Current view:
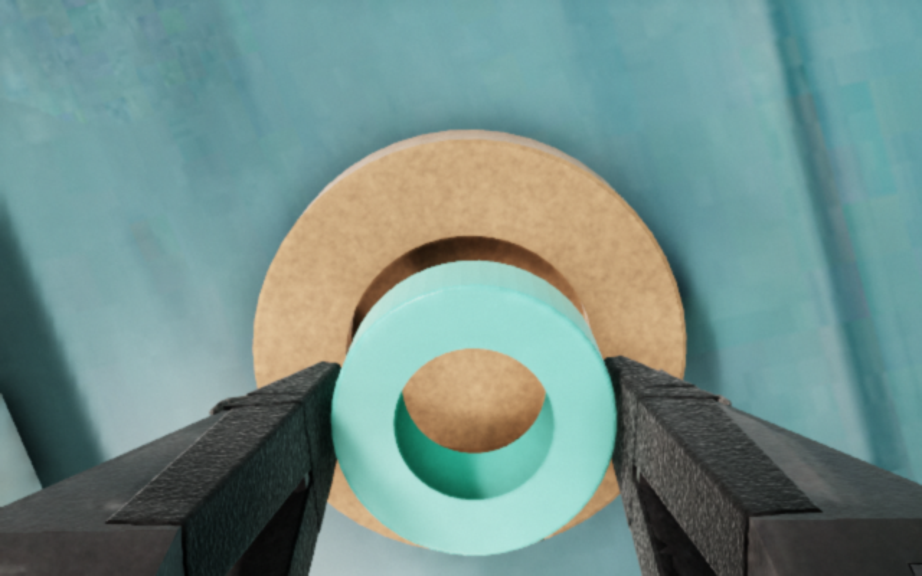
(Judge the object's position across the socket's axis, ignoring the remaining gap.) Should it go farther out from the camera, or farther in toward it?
Farther out from the camera, 2.3 mm.

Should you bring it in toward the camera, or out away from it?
Out away from it

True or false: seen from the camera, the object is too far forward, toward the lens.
True
